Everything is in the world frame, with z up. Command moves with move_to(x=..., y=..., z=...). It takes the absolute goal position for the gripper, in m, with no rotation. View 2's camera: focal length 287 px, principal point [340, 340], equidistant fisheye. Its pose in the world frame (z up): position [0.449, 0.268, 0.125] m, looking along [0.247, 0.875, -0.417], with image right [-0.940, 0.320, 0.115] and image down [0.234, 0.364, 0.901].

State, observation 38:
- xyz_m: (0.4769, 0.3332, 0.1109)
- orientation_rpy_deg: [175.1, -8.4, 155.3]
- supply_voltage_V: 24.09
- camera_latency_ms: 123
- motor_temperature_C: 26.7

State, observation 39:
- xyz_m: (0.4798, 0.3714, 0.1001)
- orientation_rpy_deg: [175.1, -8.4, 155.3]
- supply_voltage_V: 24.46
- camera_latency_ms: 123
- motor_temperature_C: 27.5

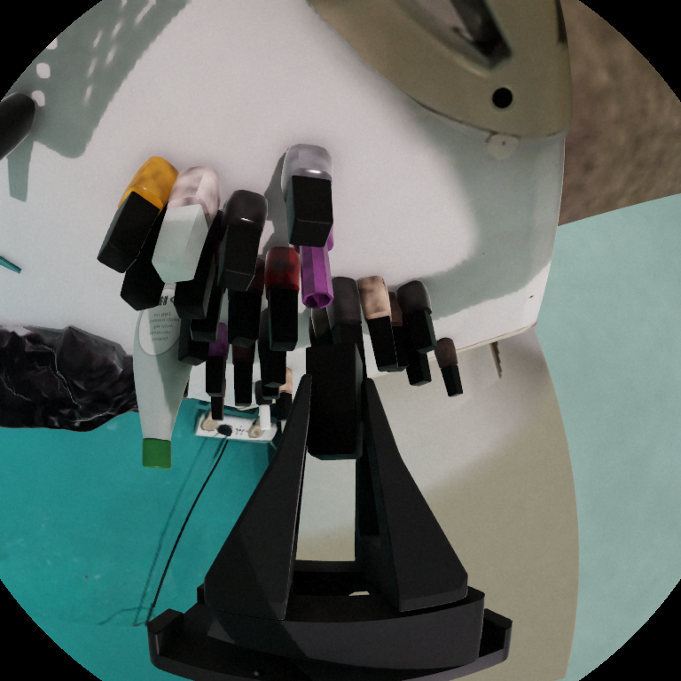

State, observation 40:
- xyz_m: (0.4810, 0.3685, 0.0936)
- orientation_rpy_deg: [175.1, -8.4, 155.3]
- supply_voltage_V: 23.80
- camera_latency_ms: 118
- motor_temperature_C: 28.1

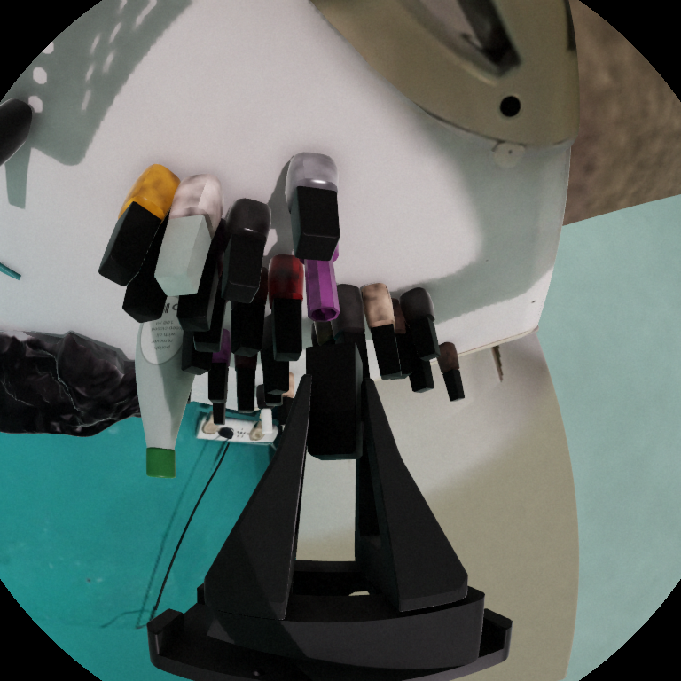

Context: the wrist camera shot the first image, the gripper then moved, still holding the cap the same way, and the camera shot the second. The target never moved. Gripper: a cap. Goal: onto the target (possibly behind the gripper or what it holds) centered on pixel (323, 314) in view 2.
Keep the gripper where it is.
move_to(x=0.4810, y=0.3685, z=0.0936)
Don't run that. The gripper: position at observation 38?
(0.4769, 0.3332, 0.1109)
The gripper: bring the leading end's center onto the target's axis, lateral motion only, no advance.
move_to(x=0.4867, y=0.3759, z=0.0936)
